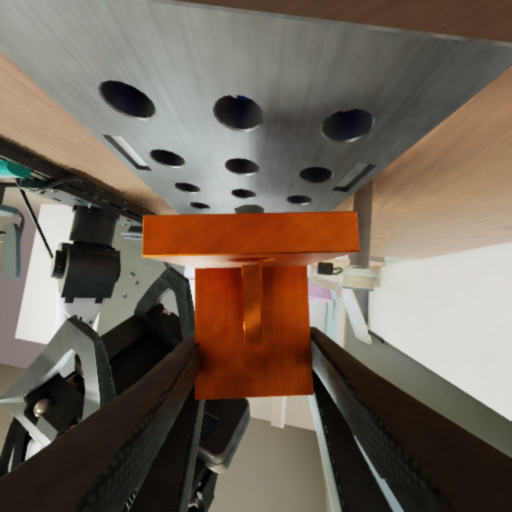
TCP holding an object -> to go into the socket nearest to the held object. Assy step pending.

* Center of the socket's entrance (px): x=242, y=167
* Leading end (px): x=249, y=208
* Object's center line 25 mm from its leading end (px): x=251, y=281
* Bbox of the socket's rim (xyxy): [225, 158, 258, 175]
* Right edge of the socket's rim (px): x=258, y=169
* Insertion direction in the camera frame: [0.10, -0.99, 0.10]
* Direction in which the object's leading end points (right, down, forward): [-0.03, -0.99, 0.10]
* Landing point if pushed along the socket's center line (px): x=253, y=177
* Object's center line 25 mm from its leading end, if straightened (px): x=242, y=280
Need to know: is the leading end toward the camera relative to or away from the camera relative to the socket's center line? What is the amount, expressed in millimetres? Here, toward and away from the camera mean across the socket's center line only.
6 mm away
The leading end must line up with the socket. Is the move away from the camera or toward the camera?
Toward
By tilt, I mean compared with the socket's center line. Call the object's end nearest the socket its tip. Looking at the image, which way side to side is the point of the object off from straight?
Left
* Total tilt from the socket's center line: 7 degrees
